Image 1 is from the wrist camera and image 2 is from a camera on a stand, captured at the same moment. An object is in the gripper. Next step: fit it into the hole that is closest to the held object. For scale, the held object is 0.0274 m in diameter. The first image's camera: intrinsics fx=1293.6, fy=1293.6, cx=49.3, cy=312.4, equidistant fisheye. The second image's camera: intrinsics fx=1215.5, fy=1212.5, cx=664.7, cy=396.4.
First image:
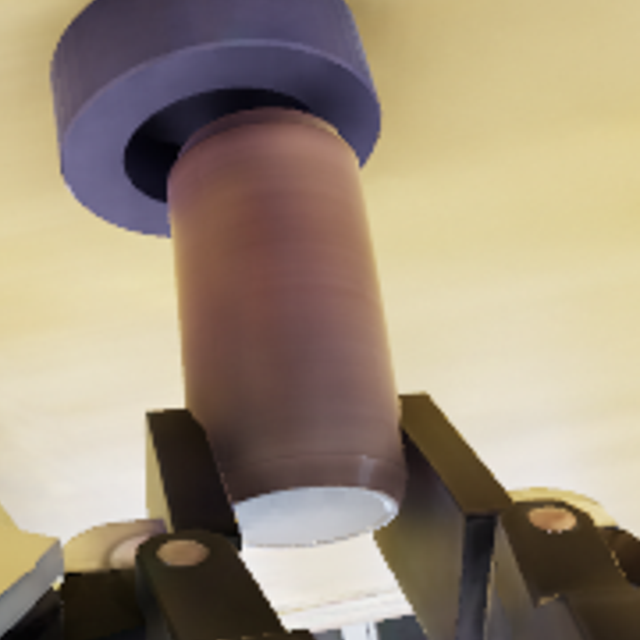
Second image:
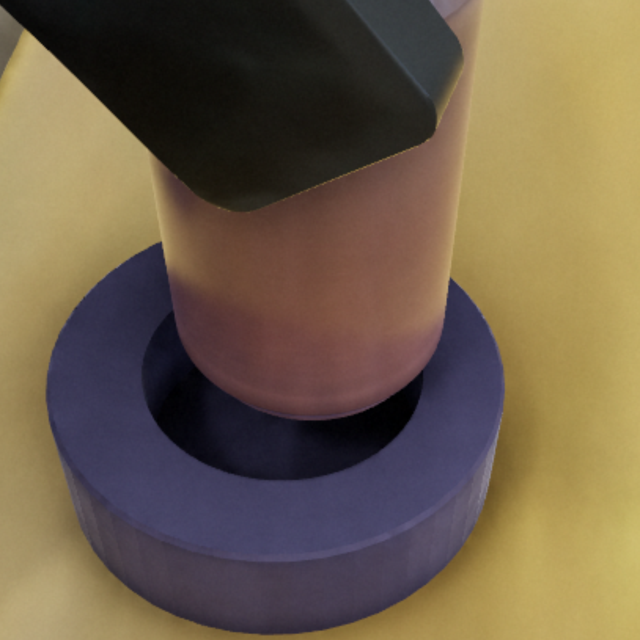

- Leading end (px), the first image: (260, 158)
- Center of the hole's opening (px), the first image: (223, 151)
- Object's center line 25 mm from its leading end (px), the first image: (280, 312)
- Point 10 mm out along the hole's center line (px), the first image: (234, 209)
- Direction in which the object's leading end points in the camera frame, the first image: [-0.02, -0.88, 0.48]
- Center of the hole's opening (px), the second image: (286, 368)
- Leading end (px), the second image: (313, 329)
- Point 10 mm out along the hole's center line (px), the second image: (284, 306)
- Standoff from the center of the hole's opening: 1.0 mm
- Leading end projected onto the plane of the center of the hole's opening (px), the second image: (313, 334)
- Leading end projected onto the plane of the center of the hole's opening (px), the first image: (259, 152)
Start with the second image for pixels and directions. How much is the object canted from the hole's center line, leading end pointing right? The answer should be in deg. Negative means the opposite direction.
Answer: 0.4
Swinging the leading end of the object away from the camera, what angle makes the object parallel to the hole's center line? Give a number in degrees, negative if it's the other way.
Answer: -3.7
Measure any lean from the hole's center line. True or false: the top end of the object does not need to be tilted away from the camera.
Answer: False
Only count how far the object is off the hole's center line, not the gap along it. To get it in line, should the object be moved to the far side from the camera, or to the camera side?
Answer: To the camera side, 4.7 mm.
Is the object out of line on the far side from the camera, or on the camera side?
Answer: On the far side from the camera, 4.7 mm.
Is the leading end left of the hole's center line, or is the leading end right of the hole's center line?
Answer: Right
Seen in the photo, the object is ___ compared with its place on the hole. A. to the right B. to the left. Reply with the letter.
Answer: A
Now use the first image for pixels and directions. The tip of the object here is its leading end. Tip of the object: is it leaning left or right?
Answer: Right.
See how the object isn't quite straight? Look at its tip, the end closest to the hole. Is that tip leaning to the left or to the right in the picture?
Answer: Right
